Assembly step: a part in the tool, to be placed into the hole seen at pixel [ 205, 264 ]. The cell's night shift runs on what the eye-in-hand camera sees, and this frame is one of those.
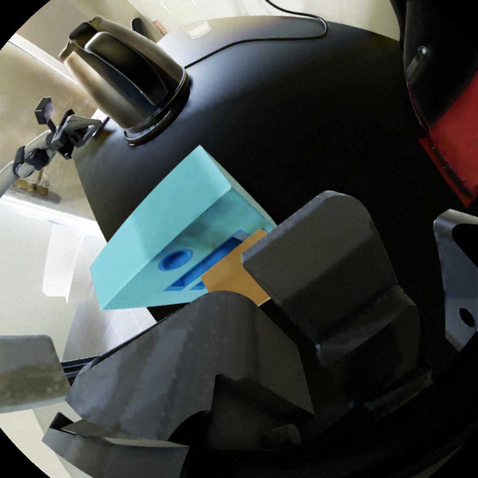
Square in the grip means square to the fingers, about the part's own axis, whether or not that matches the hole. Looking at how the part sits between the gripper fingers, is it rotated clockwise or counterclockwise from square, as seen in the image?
Counterclockwise
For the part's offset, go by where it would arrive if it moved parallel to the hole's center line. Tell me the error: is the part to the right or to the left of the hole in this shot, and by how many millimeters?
To the right, 17.1 millimeters
